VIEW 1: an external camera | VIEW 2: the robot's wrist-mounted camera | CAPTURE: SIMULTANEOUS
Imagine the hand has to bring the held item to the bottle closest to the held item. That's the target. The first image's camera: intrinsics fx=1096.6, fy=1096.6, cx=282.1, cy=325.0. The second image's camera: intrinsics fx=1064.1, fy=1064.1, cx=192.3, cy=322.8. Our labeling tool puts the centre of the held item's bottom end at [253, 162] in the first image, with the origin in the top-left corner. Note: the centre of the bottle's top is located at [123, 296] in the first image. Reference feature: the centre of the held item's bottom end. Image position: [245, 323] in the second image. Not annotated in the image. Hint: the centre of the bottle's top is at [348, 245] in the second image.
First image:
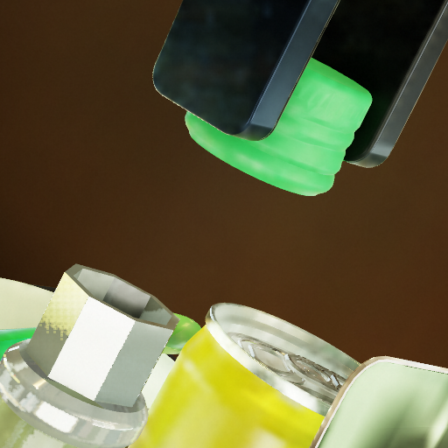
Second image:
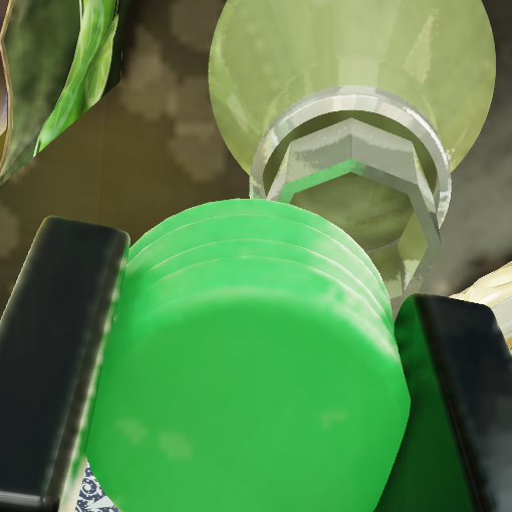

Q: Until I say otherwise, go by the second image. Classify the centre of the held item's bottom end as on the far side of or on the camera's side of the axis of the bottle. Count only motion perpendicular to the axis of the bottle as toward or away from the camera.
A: camera's side
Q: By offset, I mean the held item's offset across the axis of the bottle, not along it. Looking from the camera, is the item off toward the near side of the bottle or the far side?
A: Near side
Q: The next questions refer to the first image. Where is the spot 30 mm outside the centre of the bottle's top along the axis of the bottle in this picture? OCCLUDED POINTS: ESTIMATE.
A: [210, 129]
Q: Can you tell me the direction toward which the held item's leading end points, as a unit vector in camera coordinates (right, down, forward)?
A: [-0.44, 0.85, 0.29]
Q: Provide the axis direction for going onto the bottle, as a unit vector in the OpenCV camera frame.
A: [-0.48, 0.85, 0.21]
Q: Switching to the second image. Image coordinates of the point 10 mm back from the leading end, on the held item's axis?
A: [244, 383]
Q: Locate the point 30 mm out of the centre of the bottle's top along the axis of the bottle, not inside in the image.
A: [348, 383]
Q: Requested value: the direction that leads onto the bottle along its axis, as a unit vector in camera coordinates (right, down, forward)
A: [0.13, -0.48, 0.87]
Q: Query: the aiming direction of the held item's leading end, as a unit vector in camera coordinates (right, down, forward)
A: [0.05, -0.49, 0.87]
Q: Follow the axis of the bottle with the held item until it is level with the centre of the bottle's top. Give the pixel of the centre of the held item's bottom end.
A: [266, 204]
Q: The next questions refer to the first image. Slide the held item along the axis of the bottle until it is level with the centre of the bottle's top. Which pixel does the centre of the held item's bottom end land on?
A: [174, 311]
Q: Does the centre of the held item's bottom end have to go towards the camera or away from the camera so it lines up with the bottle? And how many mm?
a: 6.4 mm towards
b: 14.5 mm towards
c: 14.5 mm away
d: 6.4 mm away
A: a
